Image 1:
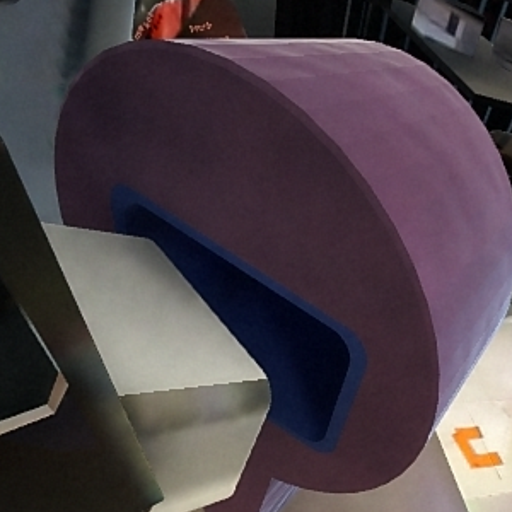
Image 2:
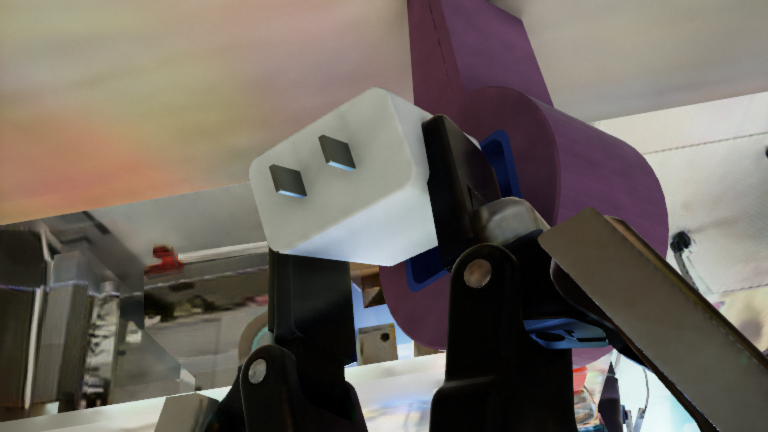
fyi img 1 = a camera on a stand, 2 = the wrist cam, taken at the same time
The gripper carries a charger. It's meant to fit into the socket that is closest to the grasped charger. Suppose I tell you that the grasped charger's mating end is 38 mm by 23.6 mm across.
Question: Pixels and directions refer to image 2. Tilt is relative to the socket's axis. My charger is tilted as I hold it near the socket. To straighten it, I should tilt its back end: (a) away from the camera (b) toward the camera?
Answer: a

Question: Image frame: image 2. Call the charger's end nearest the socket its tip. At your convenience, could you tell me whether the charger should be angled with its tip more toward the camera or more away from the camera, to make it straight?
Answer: Toward
